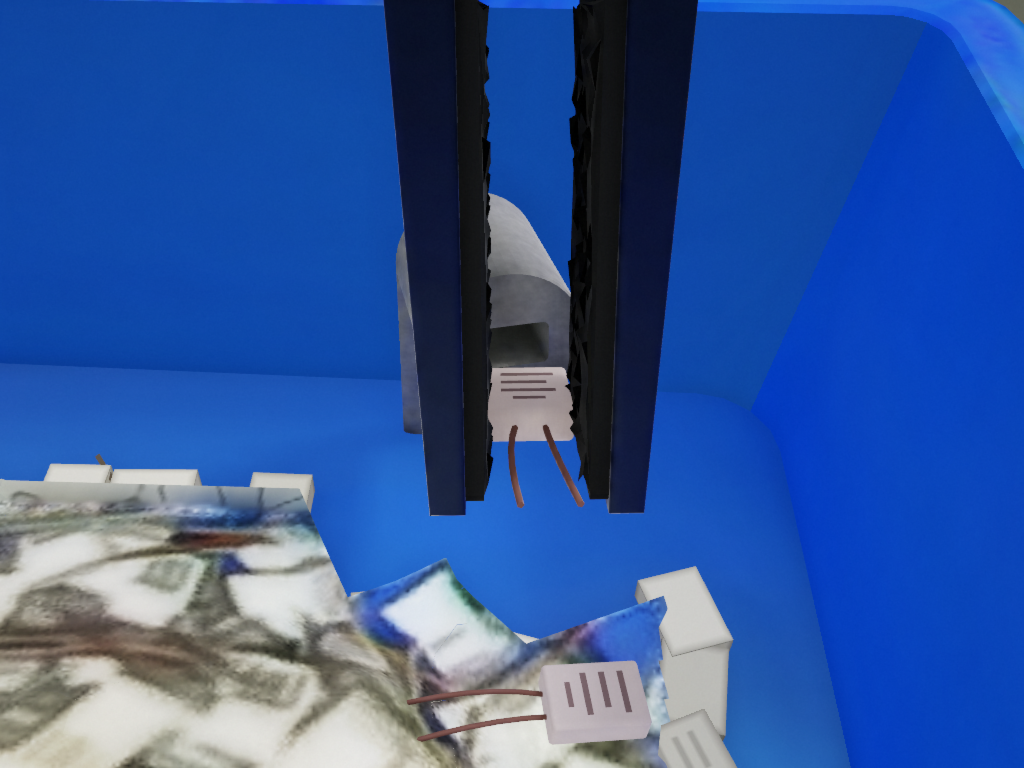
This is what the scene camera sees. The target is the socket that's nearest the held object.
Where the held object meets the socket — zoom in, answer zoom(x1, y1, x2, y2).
zoom(290, 190, 740, 640)
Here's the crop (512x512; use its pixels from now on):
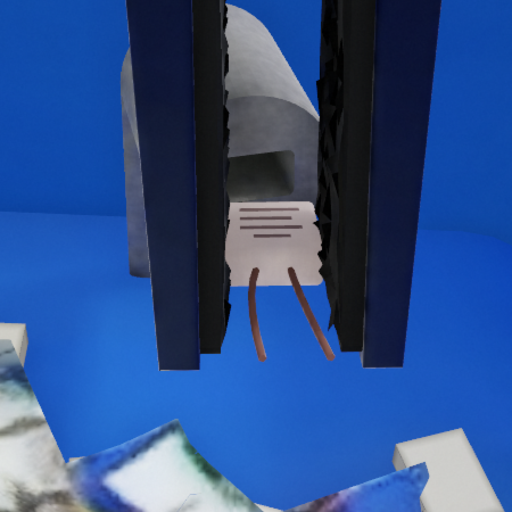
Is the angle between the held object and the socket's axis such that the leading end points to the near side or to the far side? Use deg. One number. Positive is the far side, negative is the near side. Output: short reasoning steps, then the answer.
Leading end at [268, 218]
30 mm back along its center line: [280, 333]
If it were straight, that would be at [344, 389]
The difference has a component of 66.4 px to the near side
At about 7.68 px/mm, that's 66.4 / 7.68 = 8.6 mm
Its tail end leans asin(8.6 / 30) = 17° that way, so its leading end points to the far side
Answer: 17
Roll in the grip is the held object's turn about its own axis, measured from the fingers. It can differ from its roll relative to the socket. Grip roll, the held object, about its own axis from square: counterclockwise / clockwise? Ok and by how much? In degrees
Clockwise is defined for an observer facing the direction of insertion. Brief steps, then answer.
Across its leading end, its midline runs from [222, 219] to [313, 218]
Square in the fingers, that would run from [222, 219] to [313, 218]
So it's rolled about 0°
Answer: 0°
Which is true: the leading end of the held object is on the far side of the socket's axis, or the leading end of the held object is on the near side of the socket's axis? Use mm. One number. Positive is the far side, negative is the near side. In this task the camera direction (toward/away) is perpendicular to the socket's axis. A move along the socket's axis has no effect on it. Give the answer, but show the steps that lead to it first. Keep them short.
Leading end at [268, 218], socket at [245, 178]
Gap along the axis ≈ 11.9 mm
Pushed straight in, it lands at [245, 167]
Its miss has a component of 10.5 px to the near side
Scale that way ≈ 6.57 px/mm
Offset = 10.5 / 6.57 = 1.6 mm
Answer: -1.6
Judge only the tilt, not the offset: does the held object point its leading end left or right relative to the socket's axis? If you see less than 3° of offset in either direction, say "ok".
Right
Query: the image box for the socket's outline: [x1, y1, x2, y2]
[195, 149, 294, 207]
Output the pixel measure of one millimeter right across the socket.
7.9
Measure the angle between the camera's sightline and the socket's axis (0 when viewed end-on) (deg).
34
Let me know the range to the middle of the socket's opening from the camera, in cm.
14.3 cm
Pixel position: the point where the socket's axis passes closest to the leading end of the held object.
[268, 230]
